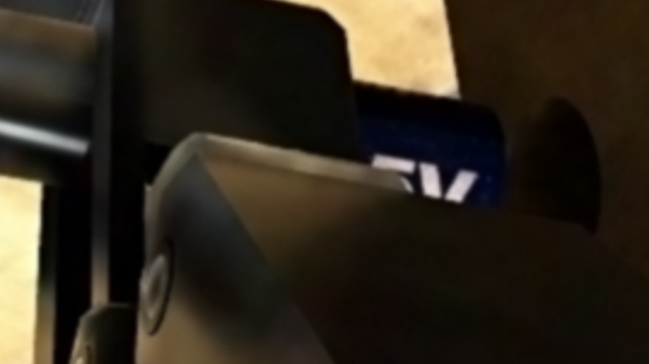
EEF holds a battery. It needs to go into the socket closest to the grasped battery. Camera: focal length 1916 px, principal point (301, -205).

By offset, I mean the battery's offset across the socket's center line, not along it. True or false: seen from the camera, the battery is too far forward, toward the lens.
False

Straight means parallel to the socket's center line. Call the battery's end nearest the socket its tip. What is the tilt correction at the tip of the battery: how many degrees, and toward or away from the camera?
6° away from the camera

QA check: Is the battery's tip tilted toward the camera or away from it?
The tip is tilted 6° toward the camera.

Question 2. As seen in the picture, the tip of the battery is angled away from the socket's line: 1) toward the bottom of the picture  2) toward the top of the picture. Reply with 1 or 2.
1

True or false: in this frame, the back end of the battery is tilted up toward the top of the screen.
True

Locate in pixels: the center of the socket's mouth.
(552, 187)

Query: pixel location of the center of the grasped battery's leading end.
(477, 180)

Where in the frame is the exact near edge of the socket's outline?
(601, 188)

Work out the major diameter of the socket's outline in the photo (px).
183

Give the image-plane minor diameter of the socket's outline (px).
93

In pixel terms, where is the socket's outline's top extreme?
(552, 96)

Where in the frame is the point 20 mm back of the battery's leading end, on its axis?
(274, 142)

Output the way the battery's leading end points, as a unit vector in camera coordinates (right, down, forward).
[0.94, 0.22, 0.27]

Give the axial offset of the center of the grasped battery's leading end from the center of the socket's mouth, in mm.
4.9

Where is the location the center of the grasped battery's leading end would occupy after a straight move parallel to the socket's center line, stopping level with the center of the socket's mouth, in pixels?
(523, 181)
